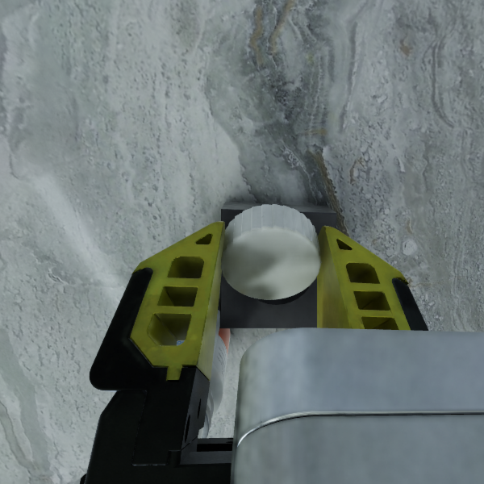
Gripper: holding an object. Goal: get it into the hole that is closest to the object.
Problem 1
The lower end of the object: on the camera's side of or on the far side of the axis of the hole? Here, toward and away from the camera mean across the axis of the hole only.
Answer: Camera's side

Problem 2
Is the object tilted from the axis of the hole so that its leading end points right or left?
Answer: Right

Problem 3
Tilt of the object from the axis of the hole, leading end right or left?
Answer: Right

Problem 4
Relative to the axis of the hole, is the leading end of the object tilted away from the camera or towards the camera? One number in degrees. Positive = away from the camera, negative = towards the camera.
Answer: -24

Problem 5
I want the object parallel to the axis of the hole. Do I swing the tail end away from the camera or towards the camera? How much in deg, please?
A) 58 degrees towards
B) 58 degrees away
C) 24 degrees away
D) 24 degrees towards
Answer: D
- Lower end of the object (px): (270, 243)
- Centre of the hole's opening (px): (277, 269)
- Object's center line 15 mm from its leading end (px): (271, 266)
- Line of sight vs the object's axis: 40 degrees
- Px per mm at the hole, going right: 1.8
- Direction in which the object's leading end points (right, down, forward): [-0.06, -0.60, 0.79]
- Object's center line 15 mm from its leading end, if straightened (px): (272, 253)
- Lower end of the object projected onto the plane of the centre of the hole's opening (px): (267, 227)
